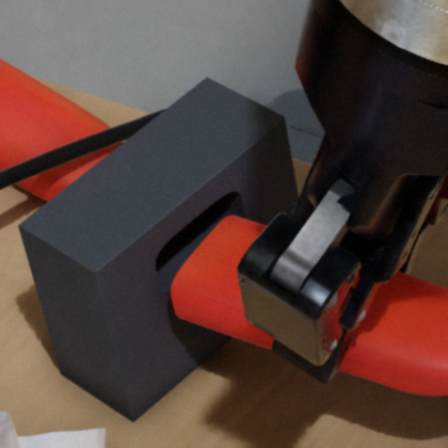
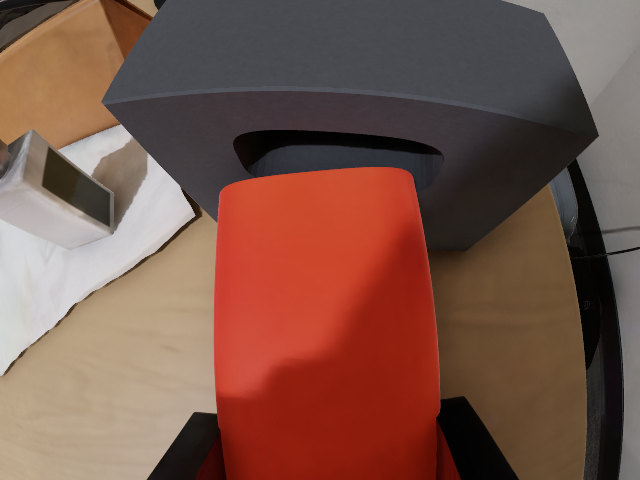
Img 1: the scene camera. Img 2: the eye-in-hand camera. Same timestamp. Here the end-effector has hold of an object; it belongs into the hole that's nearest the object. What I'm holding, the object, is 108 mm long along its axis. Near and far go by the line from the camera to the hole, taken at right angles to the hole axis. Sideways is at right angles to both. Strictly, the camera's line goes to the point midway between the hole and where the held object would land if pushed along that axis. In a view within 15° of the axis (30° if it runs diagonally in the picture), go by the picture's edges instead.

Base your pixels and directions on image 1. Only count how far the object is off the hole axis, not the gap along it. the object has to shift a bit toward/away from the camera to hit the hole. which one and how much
toward, 3 mm
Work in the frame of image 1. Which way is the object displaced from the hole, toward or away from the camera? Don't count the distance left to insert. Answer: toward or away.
away
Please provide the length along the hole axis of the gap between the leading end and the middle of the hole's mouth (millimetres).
5 mm
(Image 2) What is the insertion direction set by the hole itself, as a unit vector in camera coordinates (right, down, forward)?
[0.12, -0.95, 0.29]
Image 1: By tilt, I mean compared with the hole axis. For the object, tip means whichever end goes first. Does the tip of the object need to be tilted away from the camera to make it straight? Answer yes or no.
yes
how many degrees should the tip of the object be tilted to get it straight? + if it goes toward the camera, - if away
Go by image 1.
-3°
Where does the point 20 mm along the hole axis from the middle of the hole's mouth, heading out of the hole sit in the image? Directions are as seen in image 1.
(243,265)
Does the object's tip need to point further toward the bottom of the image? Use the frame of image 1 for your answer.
No
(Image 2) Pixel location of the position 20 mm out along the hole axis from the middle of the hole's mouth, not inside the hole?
(325,259)
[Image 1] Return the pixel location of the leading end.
(204,265)
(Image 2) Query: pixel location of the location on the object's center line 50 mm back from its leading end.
(331,441)
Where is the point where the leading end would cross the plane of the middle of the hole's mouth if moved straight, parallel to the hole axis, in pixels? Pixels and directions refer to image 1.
(195,259)
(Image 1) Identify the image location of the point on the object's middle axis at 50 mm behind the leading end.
(330,307)
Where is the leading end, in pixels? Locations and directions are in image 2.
(316,194)
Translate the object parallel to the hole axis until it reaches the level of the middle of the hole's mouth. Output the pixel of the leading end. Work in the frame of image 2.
(319,175)
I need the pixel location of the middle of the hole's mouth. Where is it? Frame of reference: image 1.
(200,241)
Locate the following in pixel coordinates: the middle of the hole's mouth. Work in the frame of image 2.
(336,163)
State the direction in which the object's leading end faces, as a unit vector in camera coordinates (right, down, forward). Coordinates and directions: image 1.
[-0.77, -0.24, 0.59]
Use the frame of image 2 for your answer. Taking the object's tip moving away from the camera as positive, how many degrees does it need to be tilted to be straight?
-4°
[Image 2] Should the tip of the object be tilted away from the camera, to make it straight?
No
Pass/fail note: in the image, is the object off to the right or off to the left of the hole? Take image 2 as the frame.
Off to the left
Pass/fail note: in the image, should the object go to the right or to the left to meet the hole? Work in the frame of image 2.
To the right
